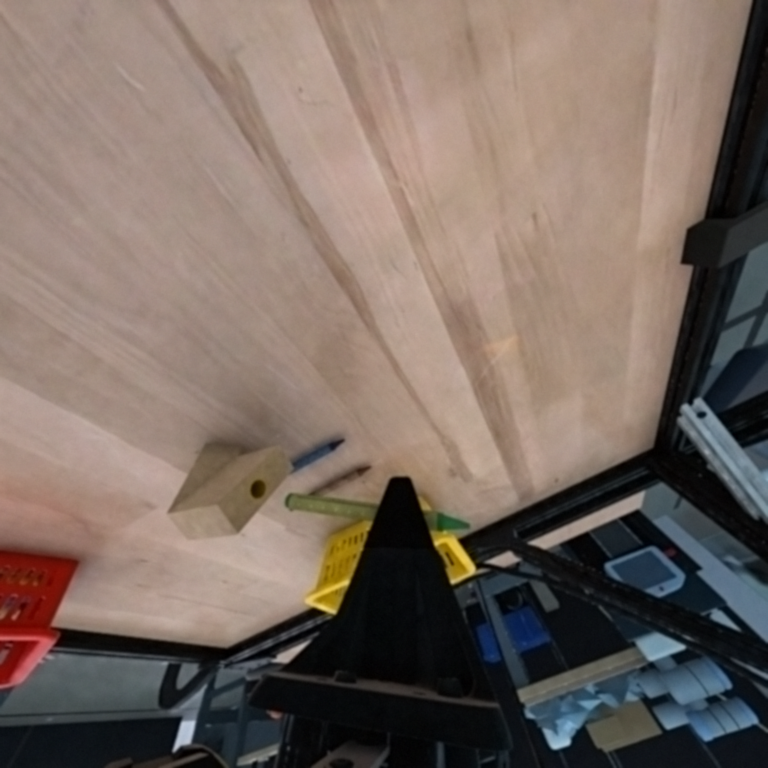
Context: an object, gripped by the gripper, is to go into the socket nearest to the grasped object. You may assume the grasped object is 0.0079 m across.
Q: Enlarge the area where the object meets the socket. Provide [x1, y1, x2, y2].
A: [200, 420, 360, 580]
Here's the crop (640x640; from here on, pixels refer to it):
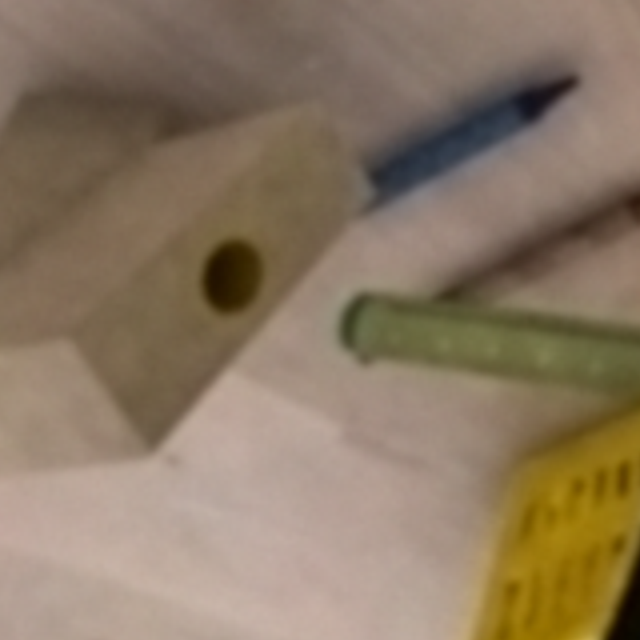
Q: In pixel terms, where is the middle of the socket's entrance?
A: [233, 276]
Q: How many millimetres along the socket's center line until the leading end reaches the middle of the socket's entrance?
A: 29.1 mm
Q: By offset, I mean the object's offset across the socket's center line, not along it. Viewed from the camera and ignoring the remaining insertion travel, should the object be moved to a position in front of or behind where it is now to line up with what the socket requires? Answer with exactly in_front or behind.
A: behind
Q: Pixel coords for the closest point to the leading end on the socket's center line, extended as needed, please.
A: [378, 247]
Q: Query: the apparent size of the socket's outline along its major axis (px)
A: 78
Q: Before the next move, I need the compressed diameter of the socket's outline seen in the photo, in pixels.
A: 61
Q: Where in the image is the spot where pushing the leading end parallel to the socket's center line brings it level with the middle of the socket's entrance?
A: [205, 346]
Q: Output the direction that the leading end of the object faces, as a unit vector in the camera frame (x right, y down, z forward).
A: [-0.96, 0.02, 0.29]
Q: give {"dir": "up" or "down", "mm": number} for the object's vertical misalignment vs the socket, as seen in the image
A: {"dir": "down", "mm": 8.9}
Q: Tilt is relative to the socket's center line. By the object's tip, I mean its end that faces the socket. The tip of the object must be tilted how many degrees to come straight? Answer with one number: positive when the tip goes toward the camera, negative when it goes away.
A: -9°
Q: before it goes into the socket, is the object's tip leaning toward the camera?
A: yes
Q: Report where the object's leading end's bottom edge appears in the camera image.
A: [350, 352]
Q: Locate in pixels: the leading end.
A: [355, 321]
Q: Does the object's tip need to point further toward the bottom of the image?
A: Yes
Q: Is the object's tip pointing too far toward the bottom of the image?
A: No
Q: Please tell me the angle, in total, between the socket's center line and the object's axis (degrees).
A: 17
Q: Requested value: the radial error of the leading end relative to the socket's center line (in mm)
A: 10.1
